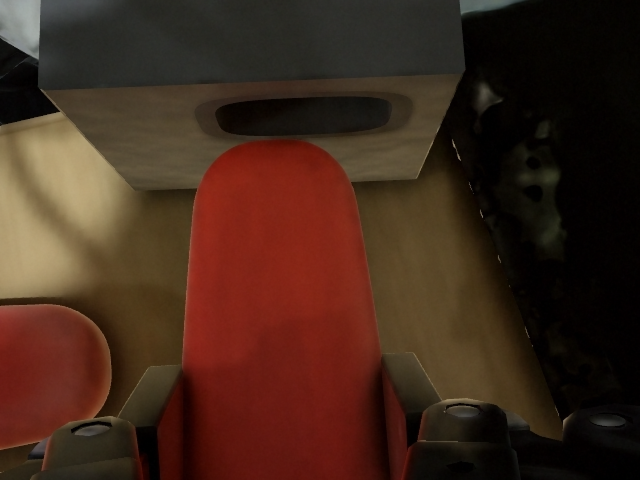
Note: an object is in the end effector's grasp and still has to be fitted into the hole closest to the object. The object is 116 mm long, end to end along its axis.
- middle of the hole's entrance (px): (304, 117)
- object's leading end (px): (273, 148)
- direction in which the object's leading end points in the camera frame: [-0.06, -0.95, 0.31]
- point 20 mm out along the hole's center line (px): (307, 205)
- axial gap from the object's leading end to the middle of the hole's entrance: 7.0 mm
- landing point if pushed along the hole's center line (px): (272, 118)

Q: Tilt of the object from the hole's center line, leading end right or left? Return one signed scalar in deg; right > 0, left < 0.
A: -1

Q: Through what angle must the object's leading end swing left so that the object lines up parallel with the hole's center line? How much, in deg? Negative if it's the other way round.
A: -1

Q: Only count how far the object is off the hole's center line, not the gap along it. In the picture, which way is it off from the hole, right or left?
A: left

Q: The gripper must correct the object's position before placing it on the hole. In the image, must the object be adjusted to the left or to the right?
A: To the right

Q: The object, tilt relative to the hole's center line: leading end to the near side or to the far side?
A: far side

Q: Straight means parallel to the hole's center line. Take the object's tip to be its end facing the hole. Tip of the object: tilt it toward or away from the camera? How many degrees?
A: Toward, 6°
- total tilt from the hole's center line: 6°
